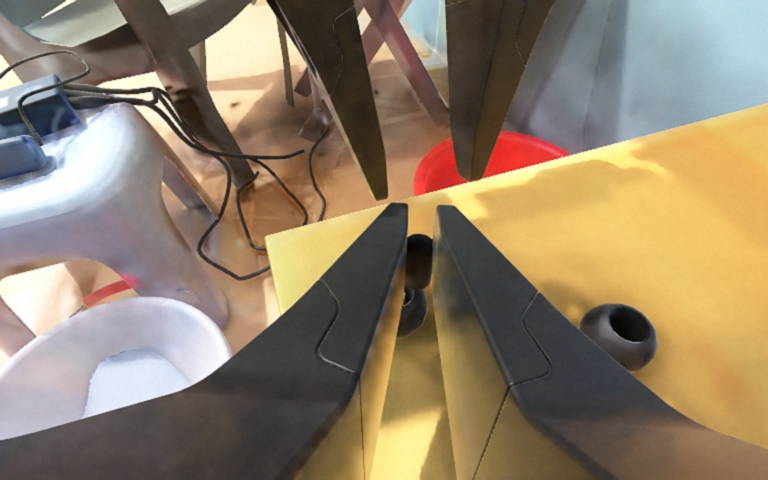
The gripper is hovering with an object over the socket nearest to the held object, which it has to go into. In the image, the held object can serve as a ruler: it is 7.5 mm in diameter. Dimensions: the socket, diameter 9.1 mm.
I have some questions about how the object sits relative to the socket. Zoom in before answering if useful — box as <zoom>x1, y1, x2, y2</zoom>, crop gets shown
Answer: <zoom>350, 210, 480, 340</zoom>
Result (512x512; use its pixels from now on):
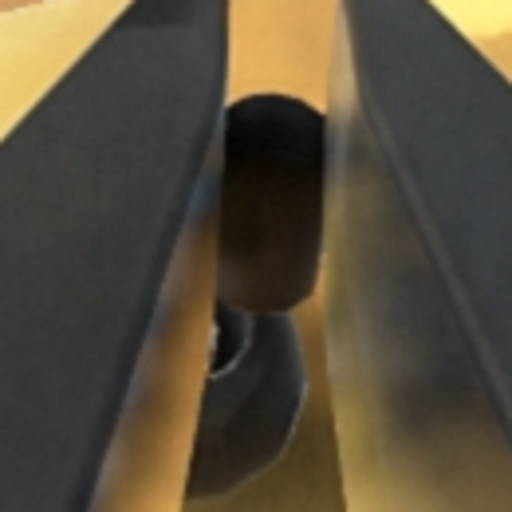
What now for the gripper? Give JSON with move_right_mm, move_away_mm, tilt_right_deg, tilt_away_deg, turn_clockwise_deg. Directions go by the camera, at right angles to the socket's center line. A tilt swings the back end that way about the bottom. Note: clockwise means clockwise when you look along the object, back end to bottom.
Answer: {"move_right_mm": -5.0, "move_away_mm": -1.5, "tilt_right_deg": 0, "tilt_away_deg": -11, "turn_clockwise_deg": 0}
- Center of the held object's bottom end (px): [260, 275]
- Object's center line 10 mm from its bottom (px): [270, 161]
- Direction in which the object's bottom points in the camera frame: [-0.01, 0.76, 0.65]
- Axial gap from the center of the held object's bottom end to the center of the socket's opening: 4 mm
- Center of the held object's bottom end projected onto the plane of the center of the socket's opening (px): [257, 305]
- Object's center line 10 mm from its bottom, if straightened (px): [268, 184]
